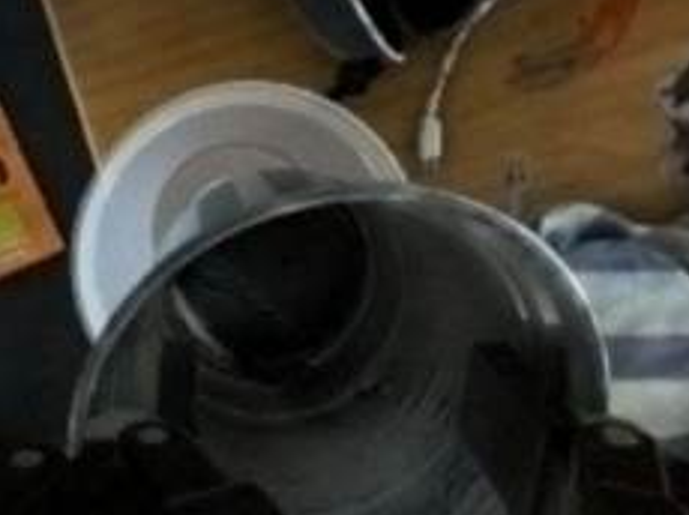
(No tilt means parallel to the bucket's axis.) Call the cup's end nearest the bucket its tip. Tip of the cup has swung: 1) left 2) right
1
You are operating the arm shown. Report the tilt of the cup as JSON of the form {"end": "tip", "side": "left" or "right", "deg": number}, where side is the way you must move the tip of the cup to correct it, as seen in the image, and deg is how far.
{"end": "tip", "side": "right", "deg": 2.6}
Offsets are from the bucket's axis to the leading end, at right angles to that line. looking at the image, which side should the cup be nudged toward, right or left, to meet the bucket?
left
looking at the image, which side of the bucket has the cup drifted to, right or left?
right
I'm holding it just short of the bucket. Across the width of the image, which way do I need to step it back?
To the left.
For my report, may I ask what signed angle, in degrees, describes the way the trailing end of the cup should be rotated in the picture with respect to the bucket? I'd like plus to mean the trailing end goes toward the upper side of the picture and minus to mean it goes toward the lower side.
+8.5°
